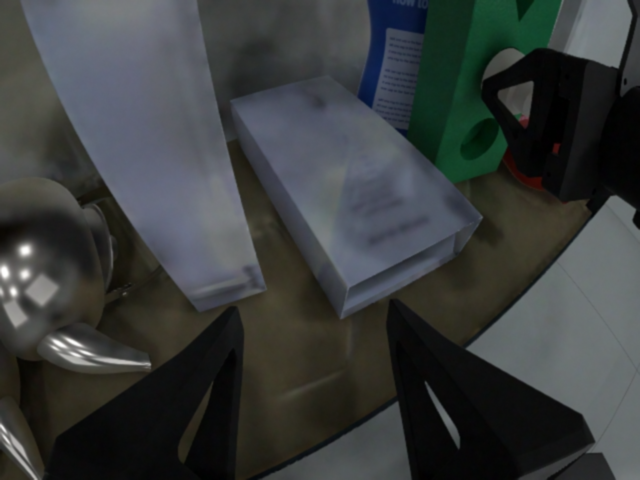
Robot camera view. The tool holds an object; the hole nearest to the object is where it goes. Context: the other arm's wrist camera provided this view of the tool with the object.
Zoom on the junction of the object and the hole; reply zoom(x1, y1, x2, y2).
zoom(410, 0, 530, 120)
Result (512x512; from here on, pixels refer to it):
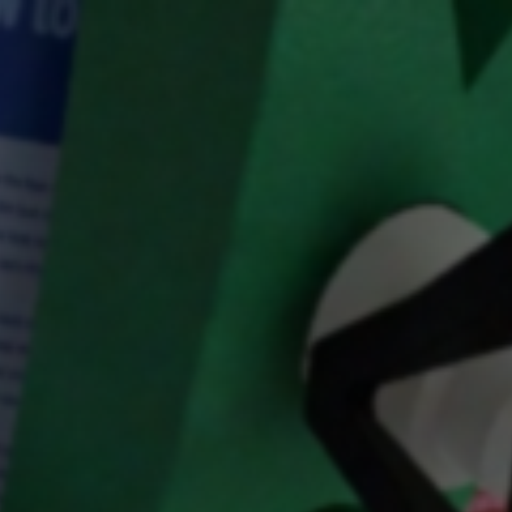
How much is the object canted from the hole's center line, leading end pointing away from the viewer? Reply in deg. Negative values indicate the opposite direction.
1
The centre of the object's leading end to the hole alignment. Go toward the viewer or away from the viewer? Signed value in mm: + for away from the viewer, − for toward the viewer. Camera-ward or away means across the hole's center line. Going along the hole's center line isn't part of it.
9.0
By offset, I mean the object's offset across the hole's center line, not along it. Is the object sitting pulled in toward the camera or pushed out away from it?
Pulled in toward the camera, 9.0 mm.
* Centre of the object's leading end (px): [397, 324]
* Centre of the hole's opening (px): [398, 316]
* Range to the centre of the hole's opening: 26.6 cm
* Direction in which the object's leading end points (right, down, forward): [-0.34, -0.77, 0.53]
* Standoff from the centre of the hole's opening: 6.7 mm
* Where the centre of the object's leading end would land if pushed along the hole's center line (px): [371, 305]
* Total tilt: 1°
